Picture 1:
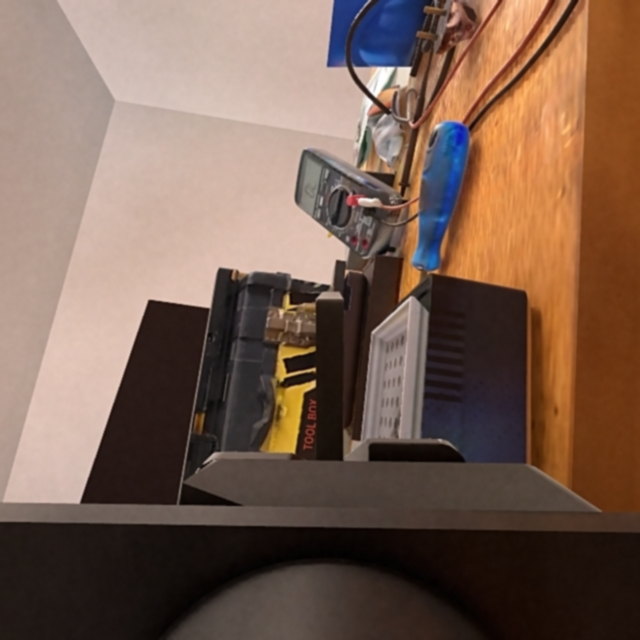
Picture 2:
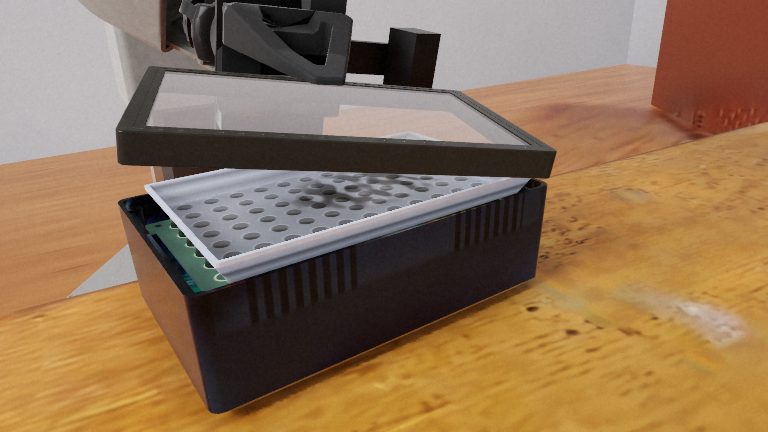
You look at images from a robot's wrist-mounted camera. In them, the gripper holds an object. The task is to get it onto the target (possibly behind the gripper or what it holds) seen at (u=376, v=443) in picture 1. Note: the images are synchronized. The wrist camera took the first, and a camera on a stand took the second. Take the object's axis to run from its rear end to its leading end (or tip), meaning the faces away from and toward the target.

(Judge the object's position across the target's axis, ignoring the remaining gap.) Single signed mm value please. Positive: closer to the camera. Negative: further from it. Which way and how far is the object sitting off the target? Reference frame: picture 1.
3.6

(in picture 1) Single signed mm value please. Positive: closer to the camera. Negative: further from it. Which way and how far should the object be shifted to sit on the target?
-3.6

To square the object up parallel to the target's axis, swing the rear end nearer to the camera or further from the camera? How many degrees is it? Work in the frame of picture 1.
nearer, 7 deg

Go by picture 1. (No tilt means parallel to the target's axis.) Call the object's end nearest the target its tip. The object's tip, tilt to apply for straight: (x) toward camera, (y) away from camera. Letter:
y

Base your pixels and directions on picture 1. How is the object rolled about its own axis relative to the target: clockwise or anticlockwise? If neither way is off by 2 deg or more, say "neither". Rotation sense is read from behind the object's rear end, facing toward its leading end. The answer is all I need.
clockwise

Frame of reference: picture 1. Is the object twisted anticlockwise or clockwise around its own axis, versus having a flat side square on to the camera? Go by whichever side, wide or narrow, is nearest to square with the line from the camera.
clockwise

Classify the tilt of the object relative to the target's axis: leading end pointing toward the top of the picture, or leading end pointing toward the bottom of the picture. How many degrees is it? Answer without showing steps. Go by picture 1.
up, 7 deg

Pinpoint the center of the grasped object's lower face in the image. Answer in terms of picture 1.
x=340, y=438

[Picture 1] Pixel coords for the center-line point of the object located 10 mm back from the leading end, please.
x=319, y=438

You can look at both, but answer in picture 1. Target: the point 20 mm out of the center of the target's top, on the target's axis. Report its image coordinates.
x=335, y=438

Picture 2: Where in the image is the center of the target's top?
x=341, y=177

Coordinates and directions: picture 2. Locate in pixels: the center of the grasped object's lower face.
x=333, y=130

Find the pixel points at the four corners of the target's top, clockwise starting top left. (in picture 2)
x=142, y=185, x=410, y=130, x=537, y=170, x=213, y=265

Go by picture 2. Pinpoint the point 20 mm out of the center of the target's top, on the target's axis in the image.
x=338, y=127

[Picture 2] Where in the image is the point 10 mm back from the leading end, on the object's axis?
x=335, y=104

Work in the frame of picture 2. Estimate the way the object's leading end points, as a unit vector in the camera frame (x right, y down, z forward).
[-0.13, 0.90, 0.40]

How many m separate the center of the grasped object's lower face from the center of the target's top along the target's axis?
0.0180 m

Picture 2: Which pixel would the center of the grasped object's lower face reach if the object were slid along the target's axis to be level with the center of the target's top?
x=336, y=175

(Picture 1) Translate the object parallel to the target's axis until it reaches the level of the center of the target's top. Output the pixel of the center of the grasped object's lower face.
x=377, y=443
